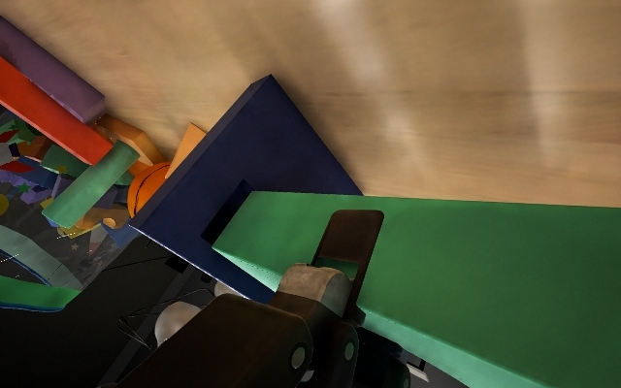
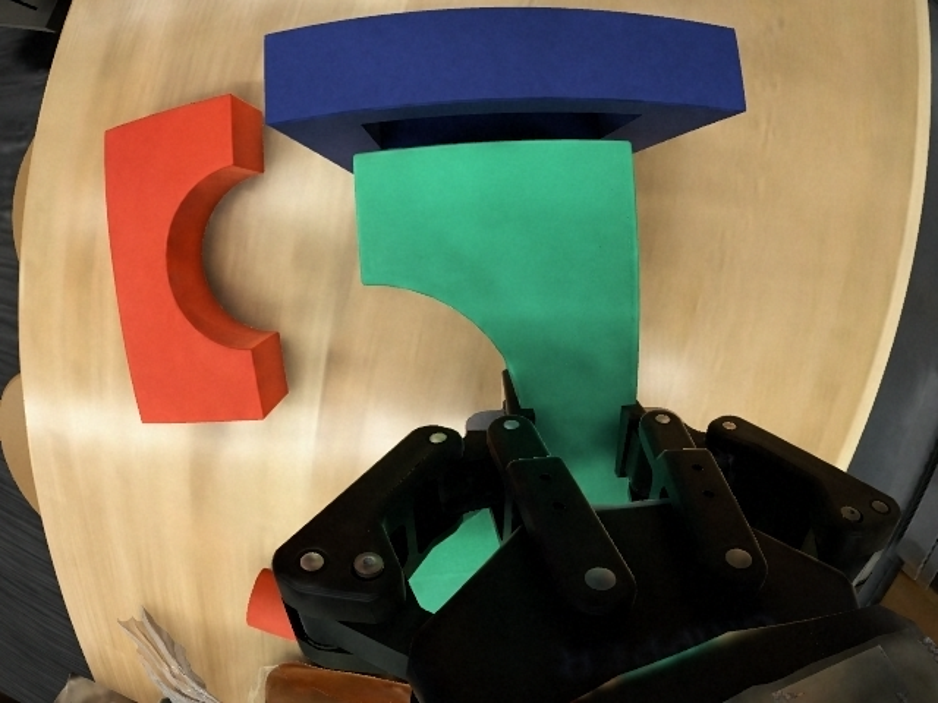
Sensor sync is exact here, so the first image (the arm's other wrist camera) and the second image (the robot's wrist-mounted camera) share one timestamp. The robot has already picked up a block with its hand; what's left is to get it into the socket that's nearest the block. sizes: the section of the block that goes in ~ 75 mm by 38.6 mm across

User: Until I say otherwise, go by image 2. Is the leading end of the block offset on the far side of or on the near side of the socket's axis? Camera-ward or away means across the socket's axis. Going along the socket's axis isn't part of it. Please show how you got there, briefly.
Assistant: Image 2: leading end at (489, 151), socket at (498, 128)
Image 1: leading end at (274, 252), socket at (267, 242)
Let g be the gap along the axis, d the offset away from image 2's camera, and s the offset to the right in image 2
s ≈ -3.3 mm
In image 2 it looks 6.6 mm out along the axis: 0.98 g + 0.21 d = 6.6
In image 1 it looks 4.8 mm across the axis (down is positive): -0.97 d - 0.25 s = 4.8
Solving: g = 7.6 mm, d = -4.1 mm
Final answer: Near side
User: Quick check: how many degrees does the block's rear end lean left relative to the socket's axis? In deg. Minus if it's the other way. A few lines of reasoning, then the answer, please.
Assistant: Leading end at (489, 151)
50 mm back along its center line: (499, 315)
If it were straight, that would be at (500, 315)
The difference has a component of 0.3 px left
At about 3.27 px/mm, that's 0.3 / 3.27 = 0.1 mm
Its rear end leans asin(0.1 / 50) = 0° that way
Final answer: 0
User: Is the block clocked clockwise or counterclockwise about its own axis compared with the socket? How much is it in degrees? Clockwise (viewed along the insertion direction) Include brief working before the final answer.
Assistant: Across its leading end, its midline runs from (364, 161) to (609, 149)
Matched to the socket, that would run from (364, 161) to (609, 149)
So it's rolled about 0°
Final answer: 0 degrees
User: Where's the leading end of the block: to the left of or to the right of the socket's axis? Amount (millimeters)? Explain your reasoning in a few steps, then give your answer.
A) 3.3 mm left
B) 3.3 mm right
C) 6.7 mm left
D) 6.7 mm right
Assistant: Leading end at (489, 151), socket at (498, 128)
Gap along the axis ≈ 7.7 mm
Pushed straight in, it lands at (487, 126)
Its miss has a component of 10.9 px left
Scale that way ≈ 3.31 px/mm
Offset = 10.9 / 3.31 = 3.3 mm
Final answer: A
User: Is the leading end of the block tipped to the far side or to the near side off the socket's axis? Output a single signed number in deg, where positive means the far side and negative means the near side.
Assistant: 0
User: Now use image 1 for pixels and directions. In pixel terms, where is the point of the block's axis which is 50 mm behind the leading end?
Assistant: (333, 270)
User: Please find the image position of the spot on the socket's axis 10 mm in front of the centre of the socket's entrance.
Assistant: (276, 244)
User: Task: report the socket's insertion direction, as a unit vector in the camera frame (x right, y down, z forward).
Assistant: [-0.67, -0.02, 0.74]
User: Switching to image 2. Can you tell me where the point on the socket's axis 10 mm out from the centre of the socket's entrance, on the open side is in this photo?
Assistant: (501, 159)
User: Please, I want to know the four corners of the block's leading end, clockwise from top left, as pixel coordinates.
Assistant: (351, 150), (631, 138), (592, 158), (373, 169)
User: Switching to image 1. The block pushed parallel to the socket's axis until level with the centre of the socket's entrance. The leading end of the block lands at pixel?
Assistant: (267, 250)
